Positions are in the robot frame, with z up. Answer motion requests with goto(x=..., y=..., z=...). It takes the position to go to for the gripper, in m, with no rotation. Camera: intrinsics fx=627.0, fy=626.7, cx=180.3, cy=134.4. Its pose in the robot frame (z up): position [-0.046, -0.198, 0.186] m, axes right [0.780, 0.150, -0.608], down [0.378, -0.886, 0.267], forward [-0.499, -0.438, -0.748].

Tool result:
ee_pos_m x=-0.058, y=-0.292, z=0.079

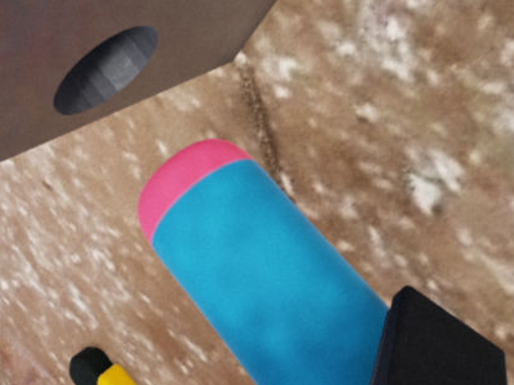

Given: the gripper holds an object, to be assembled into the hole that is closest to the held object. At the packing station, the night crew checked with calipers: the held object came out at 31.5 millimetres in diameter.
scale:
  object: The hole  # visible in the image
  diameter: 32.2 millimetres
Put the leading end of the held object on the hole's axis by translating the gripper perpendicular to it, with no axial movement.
goto(x=-0.057, y=-0.290, z=0.078)
